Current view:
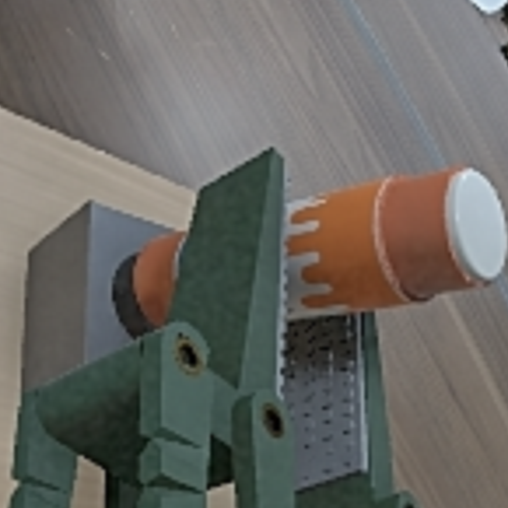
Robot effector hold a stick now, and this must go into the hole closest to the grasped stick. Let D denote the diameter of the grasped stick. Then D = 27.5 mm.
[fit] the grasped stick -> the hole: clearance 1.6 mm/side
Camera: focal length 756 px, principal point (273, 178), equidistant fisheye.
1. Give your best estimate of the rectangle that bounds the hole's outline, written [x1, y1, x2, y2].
[111, 252, 201, 355]
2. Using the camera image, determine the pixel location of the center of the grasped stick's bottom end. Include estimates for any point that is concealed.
(171, 283)
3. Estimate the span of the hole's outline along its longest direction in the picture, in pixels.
109
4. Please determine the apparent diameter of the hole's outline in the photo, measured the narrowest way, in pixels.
81
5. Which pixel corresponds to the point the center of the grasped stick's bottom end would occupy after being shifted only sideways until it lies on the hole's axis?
(169, 296)
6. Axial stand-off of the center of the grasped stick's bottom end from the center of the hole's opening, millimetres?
5.5 mm
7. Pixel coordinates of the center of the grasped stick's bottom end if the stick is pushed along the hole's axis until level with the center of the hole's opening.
(160, 290)
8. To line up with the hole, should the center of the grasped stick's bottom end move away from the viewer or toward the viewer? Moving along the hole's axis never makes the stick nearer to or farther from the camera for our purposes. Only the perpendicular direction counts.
toward
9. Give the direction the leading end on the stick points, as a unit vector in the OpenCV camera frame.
[-0.74, 0.21, 0.64]
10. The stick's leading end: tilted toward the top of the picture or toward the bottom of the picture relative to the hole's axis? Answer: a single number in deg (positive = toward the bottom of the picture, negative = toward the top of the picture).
-14
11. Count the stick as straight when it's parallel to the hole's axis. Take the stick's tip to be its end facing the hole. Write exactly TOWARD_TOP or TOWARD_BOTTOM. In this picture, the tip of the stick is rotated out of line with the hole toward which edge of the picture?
TOWARD_TOP
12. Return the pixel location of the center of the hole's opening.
(158, 302)
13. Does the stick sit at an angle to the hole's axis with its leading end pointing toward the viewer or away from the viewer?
away
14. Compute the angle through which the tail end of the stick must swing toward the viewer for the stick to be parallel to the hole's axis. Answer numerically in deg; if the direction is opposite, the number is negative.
-4
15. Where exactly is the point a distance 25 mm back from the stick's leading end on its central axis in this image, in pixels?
(235, 272)
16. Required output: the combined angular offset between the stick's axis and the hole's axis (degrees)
14
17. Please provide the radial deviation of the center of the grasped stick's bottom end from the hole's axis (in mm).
4.0
